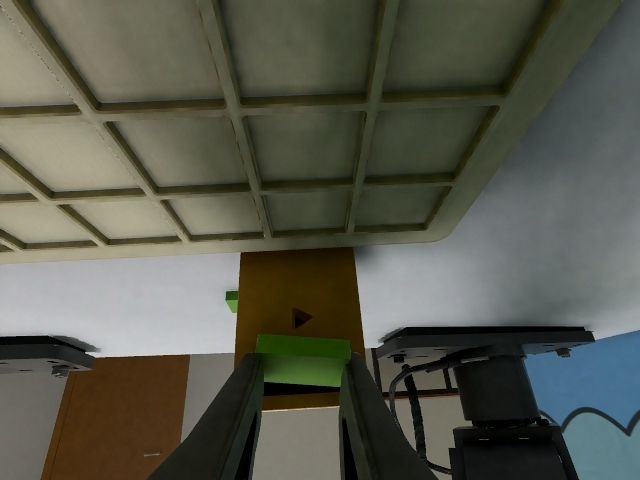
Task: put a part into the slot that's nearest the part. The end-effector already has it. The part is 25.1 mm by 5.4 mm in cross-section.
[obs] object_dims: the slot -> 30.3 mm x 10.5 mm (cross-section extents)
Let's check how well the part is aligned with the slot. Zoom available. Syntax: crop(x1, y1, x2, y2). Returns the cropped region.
crop(200, 290, 390, 480)
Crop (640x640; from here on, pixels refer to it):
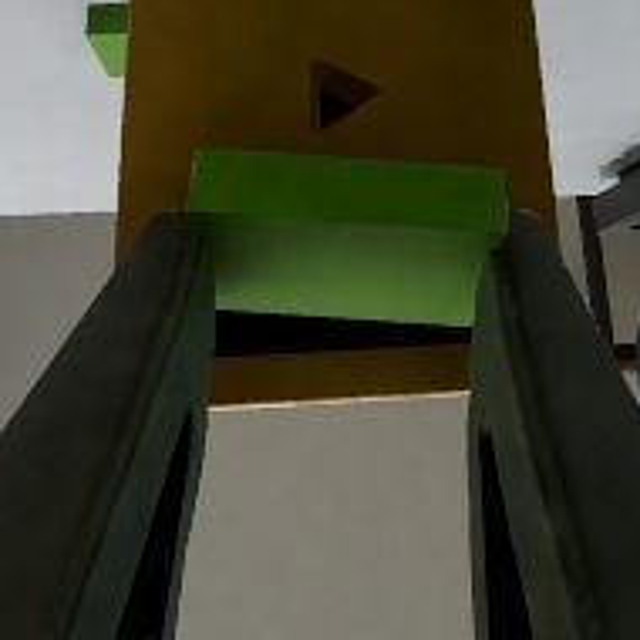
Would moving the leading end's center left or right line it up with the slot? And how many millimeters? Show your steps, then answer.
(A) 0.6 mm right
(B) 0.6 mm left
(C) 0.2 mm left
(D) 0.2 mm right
Leading end at (344, 289), slot at (340, 292)
Gap along the axis ≈ 4.5 mm
Pushed straight in, it lands at (346, 294)
Its miss has a component of 6.2 px right
Scale that way ≈ 10.02 px/mm
Offset = 6.2 / 10.02 = 0.6 mm
=> B
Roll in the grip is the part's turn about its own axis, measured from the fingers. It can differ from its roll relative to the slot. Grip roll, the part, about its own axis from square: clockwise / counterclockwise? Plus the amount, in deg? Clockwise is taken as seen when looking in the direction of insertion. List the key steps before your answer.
Across its leading end, its midline runs from (213, 280) to (473, 298)
Square in the fingers, that would run from (213, 285) to (473, 293)
So it's rolled about 2° clockwise
=> Clockwise, 2 deg
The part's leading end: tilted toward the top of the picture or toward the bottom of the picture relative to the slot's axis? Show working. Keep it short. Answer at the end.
Leading end at (344, 289)
20 mm back along its center line: (347, 212)
If it were straight, that would be at (330, 265)
The difference has a component of 53.7 px toward the top of the picture
At about 12.94 px/mm, that's 53.7 / 12.94 = 4.1 mm
Its rear end leans asin(4.1 / 20) = 12° that way, so its leading end points toward the bottom of the picture
=> Down
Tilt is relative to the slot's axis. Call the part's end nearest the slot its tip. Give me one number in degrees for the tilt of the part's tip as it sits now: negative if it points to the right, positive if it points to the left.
+4°
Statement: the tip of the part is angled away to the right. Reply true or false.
false
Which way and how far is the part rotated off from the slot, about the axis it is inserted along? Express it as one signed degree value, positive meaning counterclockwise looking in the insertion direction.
-6°
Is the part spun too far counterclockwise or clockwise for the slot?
Clockwise
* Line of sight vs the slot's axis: 6 deg
